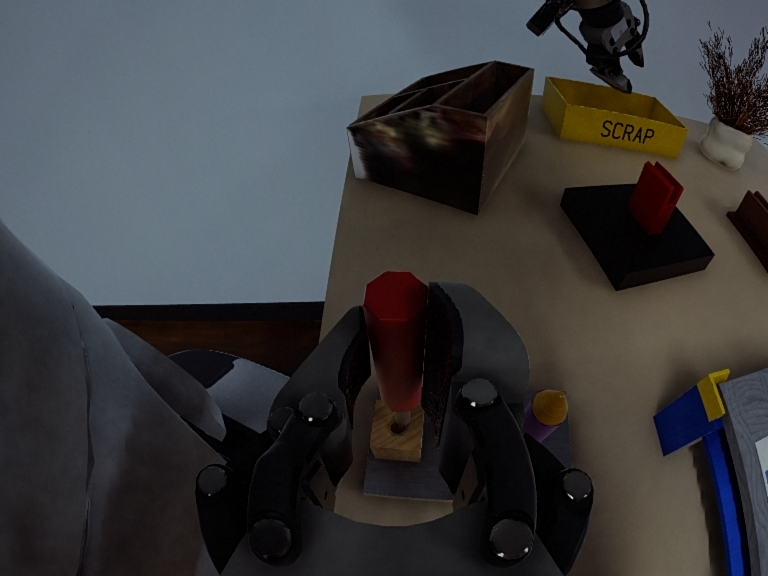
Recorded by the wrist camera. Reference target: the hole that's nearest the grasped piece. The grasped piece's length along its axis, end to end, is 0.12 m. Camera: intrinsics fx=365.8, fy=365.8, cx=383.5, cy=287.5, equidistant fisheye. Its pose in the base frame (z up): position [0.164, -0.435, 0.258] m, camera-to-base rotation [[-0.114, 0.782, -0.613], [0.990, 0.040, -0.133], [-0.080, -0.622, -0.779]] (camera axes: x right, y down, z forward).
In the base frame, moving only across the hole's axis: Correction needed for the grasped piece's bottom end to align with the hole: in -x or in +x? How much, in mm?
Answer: +x, 0.8 mm
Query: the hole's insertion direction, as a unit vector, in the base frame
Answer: [0.00, 0.00, -1.00]
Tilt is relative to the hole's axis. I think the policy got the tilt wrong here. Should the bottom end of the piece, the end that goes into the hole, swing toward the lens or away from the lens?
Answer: toward
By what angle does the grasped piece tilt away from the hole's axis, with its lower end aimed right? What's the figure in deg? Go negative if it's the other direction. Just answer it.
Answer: -0.9
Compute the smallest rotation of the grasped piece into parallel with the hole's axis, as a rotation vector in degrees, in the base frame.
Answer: [1, -1, 0]
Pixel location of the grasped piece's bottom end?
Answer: [402, 418]
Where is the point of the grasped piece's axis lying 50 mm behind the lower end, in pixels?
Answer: [401, 386]
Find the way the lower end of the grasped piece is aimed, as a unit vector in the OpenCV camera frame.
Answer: [0.06, 0.60, 0.80]
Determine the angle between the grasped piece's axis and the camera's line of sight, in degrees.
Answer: 16.6°
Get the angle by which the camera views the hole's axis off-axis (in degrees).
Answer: 17.3°
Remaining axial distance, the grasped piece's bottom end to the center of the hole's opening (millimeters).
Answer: 10.2 mm
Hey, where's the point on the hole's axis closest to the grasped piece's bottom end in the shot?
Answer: [396, 419]
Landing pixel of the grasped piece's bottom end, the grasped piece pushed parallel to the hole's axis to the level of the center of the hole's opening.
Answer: [403, 423]
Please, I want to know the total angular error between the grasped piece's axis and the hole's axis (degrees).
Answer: 1.8°
